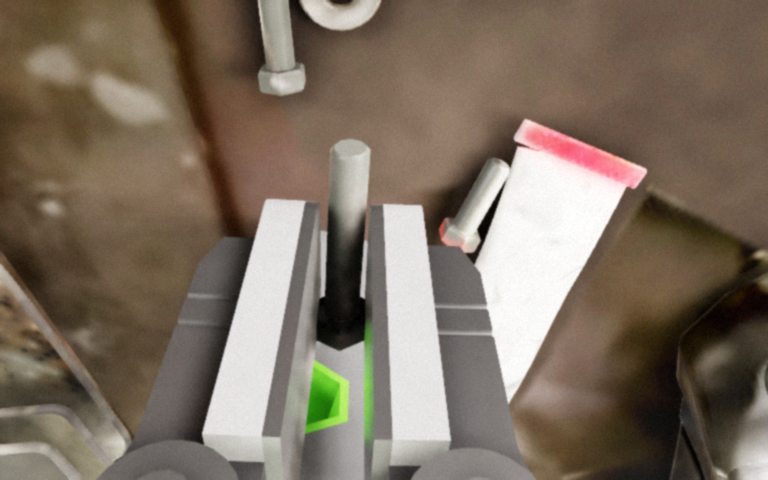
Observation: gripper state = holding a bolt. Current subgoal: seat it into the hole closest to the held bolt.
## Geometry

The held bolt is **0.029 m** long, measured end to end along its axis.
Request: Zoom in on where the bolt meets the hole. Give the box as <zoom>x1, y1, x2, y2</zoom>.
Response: <zoom>160, 80, 560, 480</zoom>
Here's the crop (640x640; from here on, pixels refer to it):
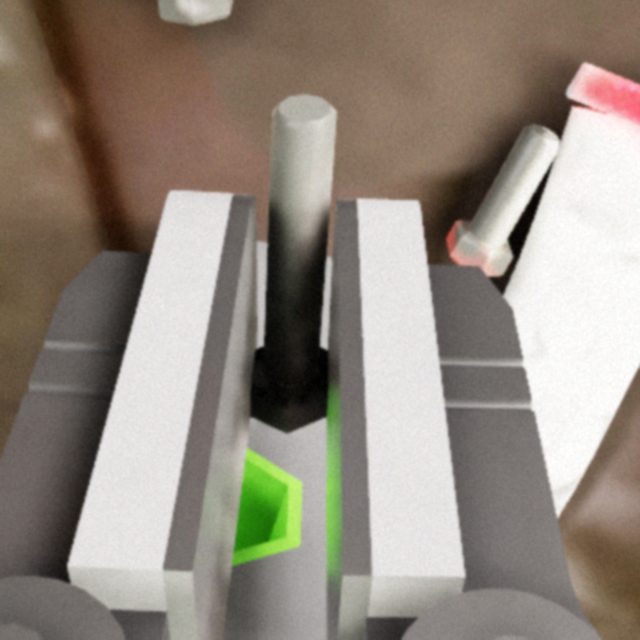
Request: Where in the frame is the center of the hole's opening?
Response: [231, 500]
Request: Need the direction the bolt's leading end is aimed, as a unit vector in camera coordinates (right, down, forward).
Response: [-0.07, 0.84, 0.55]
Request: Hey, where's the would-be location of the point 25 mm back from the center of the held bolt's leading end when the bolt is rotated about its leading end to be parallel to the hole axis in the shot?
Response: [366, 176]
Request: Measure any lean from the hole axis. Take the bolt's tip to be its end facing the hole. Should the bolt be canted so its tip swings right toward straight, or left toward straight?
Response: Left
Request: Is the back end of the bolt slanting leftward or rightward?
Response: It slants leftward.
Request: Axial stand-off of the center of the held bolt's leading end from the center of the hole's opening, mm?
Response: 14.5 mm
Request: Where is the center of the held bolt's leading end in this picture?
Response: [289, 402]
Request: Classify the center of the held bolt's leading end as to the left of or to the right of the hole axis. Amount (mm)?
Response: Right, 2.2 mm
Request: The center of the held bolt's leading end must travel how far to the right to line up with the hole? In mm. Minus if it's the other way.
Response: -2.2
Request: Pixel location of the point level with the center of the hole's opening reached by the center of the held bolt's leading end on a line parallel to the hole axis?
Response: [253, 505]
